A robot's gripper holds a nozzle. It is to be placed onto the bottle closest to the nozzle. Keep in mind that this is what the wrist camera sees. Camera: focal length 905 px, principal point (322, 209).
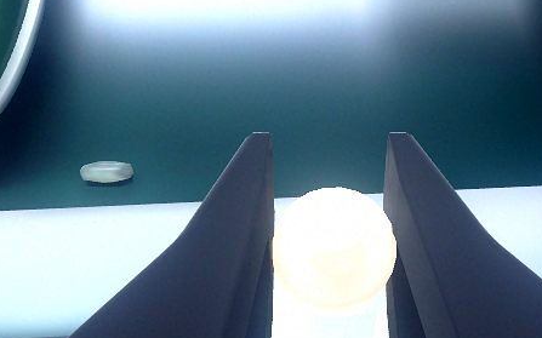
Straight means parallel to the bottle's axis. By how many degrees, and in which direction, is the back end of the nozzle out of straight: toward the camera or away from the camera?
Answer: 31.1°, toward the camera
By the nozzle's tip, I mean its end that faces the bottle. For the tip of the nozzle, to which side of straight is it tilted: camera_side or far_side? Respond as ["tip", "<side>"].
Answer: ["tip", "far_side"]
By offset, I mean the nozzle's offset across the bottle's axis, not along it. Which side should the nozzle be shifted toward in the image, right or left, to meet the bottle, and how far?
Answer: Right, 3.0 mm
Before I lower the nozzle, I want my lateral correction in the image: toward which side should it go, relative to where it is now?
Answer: The right.
